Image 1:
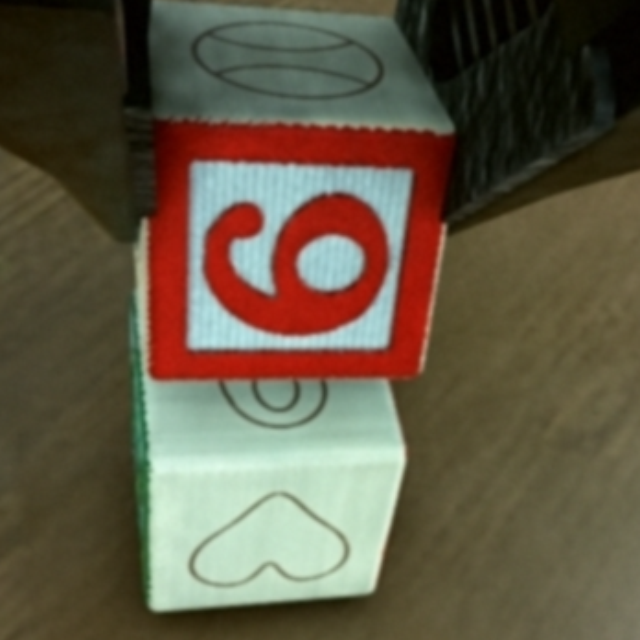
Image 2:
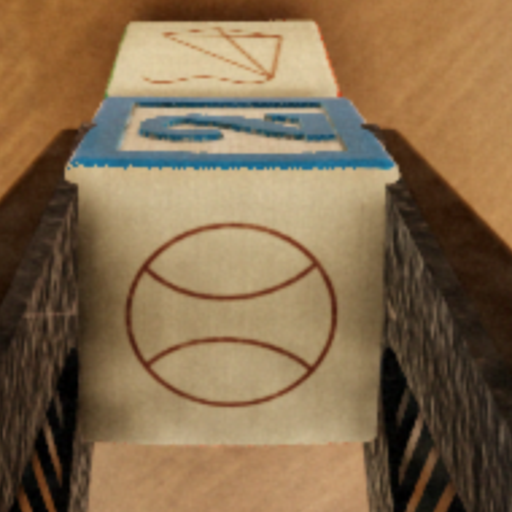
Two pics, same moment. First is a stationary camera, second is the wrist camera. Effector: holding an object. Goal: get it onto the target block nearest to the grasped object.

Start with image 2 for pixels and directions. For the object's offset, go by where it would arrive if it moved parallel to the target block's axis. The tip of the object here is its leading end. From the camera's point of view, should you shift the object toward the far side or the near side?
The far side
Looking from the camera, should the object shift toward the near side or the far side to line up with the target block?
Far side
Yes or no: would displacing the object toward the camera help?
No
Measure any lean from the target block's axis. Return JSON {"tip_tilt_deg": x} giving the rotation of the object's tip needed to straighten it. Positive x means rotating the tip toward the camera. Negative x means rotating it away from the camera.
{"tip_tilt_deg": 10}
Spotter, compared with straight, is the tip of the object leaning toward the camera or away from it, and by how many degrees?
Away from the camera, 10°
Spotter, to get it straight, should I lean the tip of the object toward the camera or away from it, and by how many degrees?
Toward the camera, 10°
